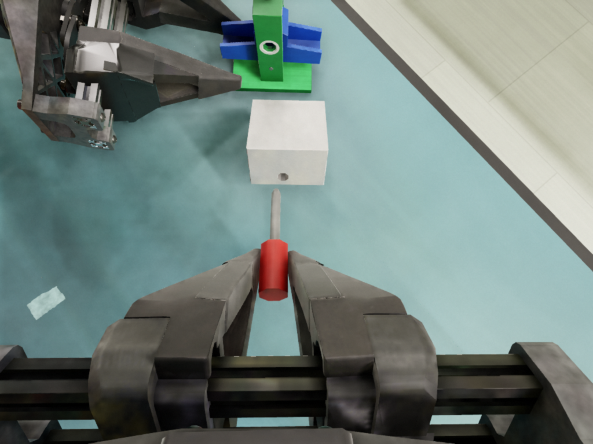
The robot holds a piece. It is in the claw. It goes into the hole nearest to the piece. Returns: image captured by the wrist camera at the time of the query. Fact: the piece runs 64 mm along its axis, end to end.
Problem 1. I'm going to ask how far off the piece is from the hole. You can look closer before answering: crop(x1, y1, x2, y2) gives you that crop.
crop(230, 130, 330, 230)
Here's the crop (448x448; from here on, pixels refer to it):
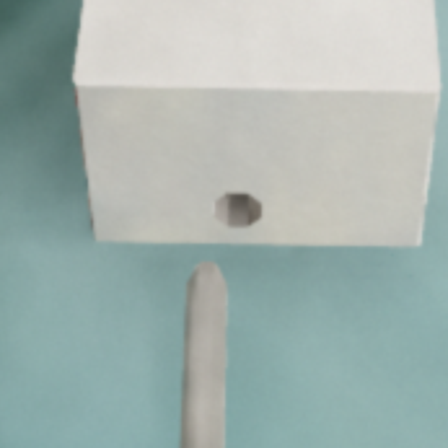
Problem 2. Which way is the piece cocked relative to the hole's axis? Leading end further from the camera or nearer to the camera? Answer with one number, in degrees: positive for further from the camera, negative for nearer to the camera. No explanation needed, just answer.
1
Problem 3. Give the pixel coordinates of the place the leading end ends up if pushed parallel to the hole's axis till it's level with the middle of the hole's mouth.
x=210, y=193
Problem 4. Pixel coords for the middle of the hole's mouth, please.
x=237, y=210
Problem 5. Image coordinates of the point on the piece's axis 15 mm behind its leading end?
x=204, y=359
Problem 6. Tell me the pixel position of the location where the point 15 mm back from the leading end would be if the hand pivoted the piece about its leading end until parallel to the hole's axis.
x=202, y=359
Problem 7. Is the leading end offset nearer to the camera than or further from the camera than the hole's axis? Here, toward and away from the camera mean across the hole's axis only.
nearer
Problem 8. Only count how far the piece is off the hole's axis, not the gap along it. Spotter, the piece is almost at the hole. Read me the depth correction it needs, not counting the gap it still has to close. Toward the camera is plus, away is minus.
-3 mm
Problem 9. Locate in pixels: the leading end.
x=207, y=266
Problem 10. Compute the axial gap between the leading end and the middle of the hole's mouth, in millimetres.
13 mm
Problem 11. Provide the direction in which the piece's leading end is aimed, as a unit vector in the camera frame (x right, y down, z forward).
[-0.02, -0.80, 0.60]
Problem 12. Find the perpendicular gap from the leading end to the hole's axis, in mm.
5 mm
